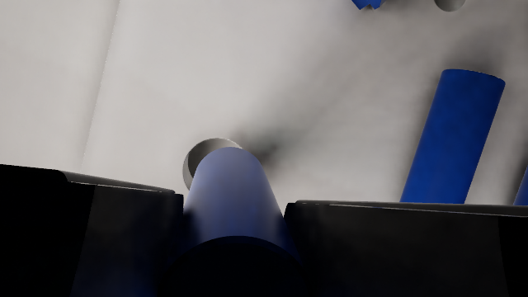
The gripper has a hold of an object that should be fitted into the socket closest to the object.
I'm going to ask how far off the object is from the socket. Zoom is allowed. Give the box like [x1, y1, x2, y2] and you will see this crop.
[140, 57, 380, 297]
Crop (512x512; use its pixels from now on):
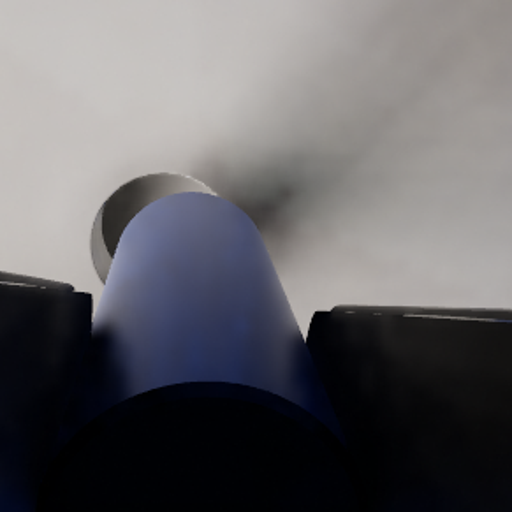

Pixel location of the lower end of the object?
[191, 265]

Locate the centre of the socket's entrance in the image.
[164, 244]

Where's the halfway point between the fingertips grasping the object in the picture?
[186, 355]

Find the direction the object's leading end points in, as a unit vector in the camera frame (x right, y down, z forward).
[-0.10, -0.18, 0.98]

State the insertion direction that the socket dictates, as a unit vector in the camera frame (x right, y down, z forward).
[-0.11, -0.14, 0.98]

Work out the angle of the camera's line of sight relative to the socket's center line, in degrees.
11.5°

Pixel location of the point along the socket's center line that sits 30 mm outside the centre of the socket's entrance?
[158, 318]

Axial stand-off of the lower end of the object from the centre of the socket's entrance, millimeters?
Hard to tell from nearly end-on: roughly 4 to 15 mm. A look from the side would settle it.

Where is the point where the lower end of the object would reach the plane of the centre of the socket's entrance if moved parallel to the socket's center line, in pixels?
[189, 244]

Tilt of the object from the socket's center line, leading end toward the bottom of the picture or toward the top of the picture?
up

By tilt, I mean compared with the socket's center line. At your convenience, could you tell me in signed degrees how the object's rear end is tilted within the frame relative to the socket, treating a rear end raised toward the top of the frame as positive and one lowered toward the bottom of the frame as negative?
-2.2°
